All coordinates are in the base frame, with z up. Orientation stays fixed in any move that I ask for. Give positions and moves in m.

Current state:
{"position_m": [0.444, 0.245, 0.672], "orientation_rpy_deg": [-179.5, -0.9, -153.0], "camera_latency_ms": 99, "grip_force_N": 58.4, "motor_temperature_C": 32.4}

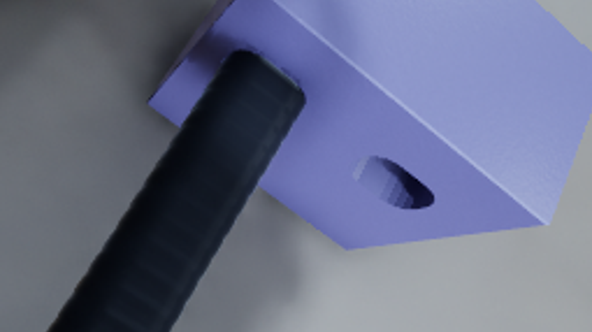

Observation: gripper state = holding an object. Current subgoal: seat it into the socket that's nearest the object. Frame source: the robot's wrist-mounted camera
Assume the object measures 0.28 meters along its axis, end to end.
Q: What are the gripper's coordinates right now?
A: [0.444, 0.245, 0.672]
